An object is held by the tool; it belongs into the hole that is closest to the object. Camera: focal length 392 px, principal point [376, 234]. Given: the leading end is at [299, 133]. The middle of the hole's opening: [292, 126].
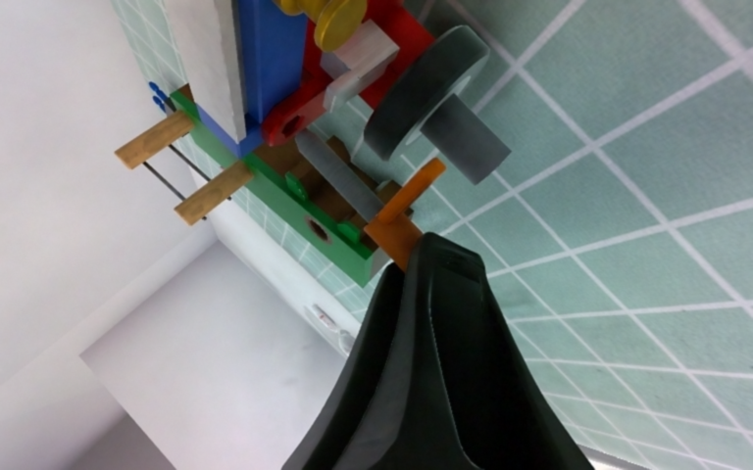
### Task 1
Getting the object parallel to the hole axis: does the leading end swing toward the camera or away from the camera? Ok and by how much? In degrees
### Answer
1 degree toward
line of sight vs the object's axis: 71 degrees
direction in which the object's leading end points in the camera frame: [-0.69, -0.72, 0.02]
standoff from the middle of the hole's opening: 6 mm
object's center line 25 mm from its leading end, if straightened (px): [353, 187]
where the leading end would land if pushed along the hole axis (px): [287, 121]
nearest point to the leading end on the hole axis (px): [303, 137]
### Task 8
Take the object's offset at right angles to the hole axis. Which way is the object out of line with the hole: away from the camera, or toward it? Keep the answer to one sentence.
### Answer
It is out of line toward the camera.
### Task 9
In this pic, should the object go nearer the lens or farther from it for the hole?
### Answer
Farther
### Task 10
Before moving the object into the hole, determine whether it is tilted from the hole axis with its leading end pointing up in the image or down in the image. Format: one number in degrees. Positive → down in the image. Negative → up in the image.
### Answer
-1
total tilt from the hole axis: 2 degrees
